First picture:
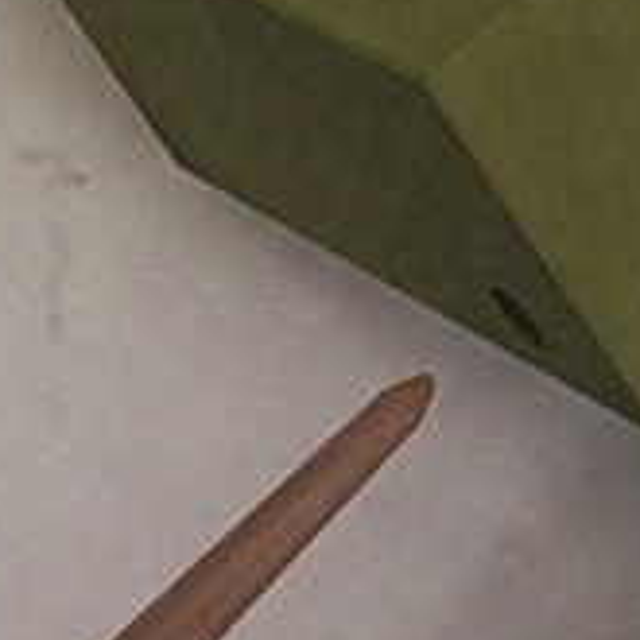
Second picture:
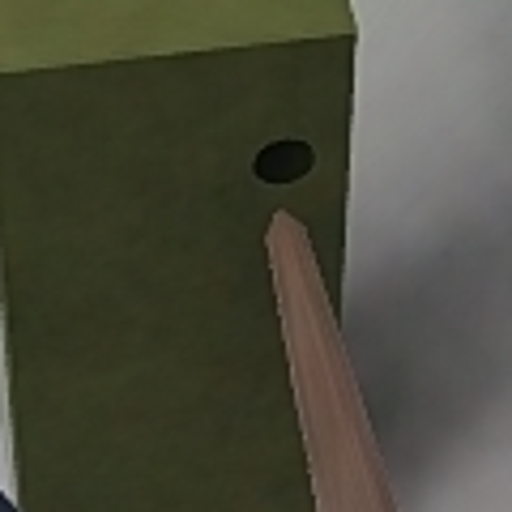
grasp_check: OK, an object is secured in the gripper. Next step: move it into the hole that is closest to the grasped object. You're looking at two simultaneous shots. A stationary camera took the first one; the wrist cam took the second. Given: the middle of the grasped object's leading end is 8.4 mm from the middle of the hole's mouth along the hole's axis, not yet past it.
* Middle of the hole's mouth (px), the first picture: [520, 319]
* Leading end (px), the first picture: [429, 379]
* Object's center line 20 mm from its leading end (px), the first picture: [245, 562]
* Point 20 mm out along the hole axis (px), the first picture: [313, 497]
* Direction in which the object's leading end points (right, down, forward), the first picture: [0.68, -0.64, 0.36]
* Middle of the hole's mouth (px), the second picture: [284, 161]
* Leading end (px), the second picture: [281, 216]
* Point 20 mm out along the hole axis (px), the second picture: [325, 317]
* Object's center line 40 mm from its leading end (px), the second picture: [354, 499]
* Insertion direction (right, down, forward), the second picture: [-0.16, -0.66, 0.73]
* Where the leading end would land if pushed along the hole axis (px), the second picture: [264, 153]
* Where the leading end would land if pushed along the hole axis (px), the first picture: [516, 305]

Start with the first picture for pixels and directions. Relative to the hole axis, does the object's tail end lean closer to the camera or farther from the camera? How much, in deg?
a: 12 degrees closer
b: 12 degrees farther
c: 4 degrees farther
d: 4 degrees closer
a

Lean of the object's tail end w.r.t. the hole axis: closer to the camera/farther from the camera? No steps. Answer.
Closer

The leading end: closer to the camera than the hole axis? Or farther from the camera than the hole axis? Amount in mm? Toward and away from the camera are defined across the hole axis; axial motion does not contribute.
Closer, 2.2 mm

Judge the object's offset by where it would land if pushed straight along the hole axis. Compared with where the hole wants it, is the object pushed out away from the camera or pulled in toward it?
Pulled in

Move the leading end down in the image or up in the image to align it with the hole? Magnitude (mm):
Down, 1.0 mm

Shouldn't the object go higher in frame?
No

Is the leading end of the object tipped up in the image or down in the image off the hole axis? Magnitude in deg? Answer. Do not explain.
Up, 4 degrees

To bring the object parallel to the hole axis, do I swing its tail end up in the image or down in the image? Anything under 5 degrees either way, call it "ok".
ok

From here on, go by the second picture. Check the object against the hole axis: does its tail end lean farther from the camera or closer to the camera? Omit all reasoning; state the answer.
Closer

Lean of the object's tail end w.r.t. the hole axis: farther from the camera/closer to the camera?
Closer
